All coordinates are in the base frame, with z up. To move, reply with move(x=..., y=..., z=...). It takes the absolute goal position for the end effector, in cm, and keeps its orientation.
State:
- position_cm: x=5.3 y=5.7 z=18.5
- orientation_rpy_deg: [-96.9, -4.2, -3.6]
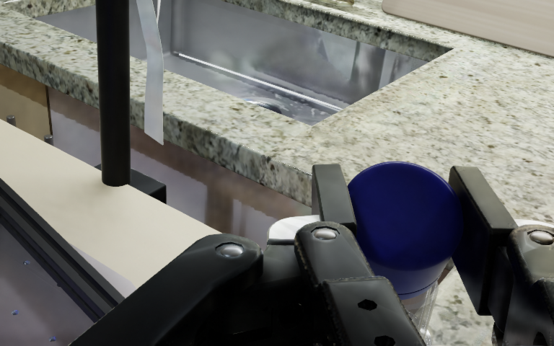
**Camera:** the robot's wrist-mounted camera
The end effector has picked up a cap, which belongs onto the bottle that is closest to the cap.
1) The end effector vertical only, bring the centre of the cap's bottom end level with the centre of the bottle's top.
move(x=5.3, y=5.7, z=17.7)

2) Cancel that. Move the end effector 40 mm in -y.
move(x=5.3, y=1.7, z=18.5)
